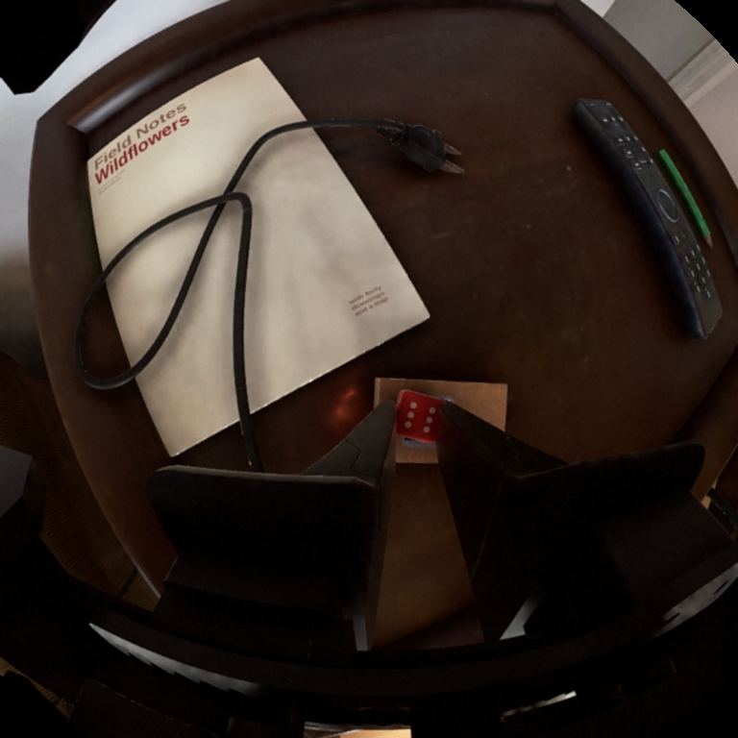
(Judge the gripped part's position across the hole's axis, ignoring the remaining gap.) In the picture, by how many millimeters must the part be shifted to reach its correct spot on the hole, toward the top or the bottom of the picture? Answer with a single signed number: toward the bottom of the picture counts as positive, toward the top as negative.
+3.1 mm
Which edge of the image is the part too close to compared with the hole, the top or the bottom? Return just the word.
top
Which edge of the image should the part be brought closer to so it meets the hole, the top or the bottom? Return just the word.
bottom
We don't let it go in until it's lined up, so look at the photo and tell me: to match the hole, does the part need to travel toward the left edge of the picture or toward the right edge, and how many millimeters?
Toward the right edge, 5.6 mm
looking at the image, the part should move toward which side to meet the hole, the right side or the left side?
the right side
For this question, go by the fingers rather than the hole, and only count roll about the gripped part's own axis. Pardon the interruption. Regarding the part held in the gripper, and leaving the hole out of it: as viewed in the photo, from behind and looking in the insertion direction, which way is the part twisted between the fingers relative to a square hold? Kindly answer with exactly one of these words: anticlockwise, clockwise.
clockwise
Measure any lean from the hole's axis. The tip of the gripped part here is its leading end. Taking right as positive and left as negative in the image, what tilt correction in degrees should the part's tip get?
-3°
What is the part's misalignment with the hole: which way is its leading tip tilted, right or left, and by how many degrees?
Right, 3 degrees
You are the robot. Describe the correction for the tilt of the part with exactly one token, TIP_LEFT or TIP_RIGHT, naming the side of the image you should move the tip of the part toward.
TIP_LEFT
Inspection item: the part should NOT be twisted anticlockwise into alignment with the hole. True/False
False
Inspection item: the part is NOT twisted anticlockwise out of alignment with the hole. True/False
True
